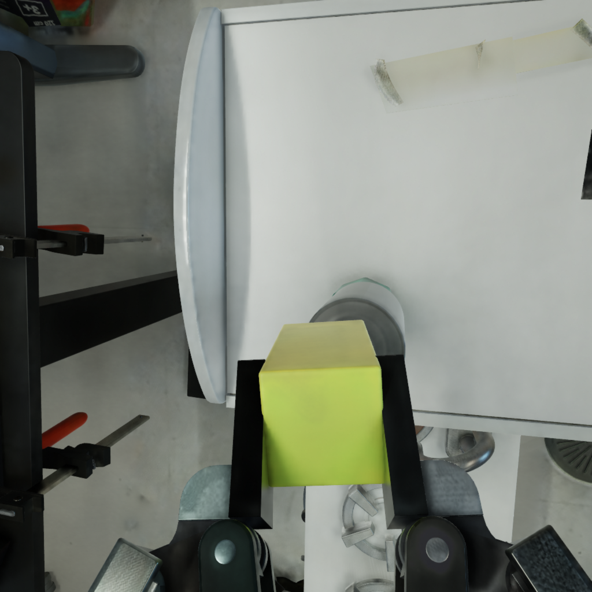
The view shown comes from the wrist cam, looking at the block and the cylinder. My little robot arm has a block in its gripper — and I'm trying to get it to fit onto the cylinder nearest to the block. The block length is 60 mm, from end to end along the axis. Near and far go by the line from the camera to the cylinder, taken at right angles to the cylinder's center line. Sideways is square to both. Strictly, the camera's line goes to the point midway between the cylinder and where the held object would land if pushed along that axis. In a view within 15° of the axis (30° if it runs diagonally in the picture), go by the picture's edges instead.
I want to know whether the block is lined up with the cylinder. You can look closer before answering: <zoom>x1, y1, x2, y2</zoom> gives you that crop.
<zoom>210, 190, 440, 420</zoom>
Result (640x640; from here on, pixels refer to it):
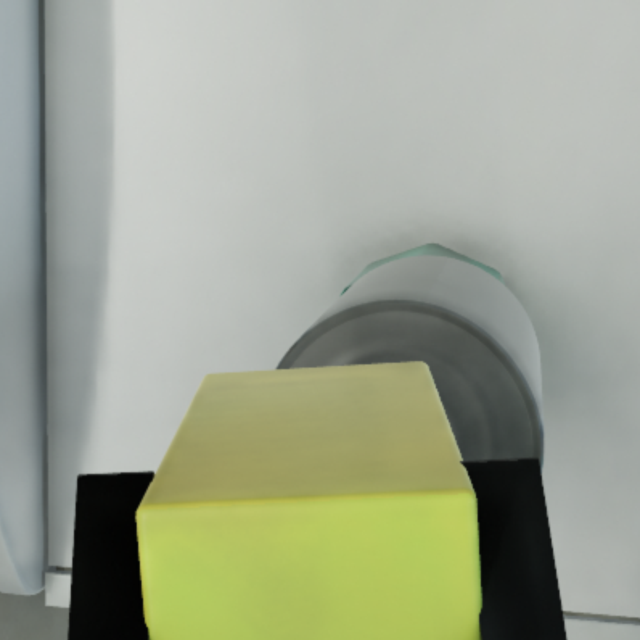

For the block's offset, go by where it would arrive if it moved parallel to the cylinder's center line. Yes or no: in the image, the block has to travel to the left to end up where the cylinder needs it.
No

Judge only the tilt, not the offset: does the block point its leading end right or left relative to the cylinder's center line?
left

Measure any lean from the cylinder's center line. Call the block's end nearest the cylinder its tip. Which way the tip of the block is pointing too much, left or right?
It points too much to the left.

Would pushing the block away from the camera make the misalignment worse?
No

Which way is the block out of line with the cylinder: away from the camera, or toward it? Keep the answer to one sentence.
It is out of line toward the camera.

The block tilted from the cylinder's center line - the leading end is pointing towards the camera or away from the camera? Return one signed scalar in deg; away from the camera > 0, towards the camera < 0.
+4
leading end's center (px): (321, 477)
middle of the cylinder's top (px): (395, 446)
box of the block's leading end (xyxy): [202, 359, 439, 590]
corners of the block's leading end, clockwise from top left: (202, 372), (427, 359), (439, 580), (219, 590)
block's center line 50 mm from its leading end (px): (316, 621)
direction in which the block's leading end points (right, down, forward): [0.07, -0.13, 0.99]
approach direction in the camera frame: [0.21, -0.14, 0.97]
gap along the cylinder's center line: 31.8 mm
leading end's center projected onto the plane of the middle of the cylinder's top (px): (353, 420)
